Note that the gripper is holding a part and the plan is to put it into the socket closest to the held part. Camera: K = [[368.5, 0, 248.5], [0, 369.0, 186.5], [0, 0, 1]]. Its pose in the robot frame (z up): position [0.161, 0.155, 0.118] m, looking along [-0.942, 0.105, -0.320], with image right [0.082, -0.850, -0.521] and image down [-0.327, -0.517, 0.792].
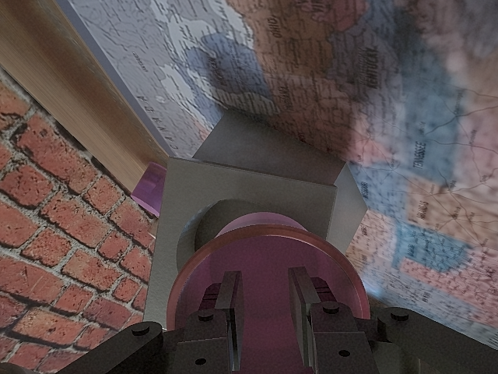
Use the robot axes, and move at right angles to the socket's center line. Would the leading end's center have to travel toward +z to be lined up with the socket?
Yes
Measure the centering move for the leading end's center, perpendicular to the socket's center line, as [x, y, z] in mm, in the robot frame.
[-4.2, 14.2, 8.1]
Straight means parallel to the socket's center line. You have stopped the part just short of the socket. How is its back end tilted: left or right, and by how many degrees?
Right, 9°
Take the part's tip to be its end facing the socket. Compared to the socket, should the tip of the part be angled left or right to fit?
Right.
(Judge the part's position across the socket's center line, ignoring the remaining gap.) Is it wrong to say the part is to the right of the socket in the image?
No
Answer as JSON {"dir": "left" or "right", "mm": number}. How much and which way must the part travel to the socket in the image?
{"dir": "left", "mm": 17}
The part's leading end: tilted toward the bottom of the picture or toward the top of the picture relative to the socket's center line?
Up
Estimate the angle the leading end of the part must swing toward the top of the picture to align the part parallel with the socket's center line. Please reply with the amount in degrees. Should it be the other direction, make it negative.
-7
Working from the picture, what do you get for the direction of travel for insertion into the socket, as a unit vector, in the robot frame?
[-0.90, -0.01, -0.44]
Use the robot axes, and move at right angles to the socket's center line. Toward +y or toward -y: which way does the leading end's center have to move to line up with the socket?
+y
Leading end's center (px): [263, 267]
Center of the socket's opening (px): [235, 260]
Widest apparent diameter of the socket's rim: 125 px
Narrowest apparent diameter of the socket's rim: 118 px
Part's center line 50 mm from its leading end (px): [267, 320]
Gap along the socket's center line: 13 mm
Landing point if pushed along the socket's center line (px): [266, 260]
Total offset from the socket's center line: 17 mm
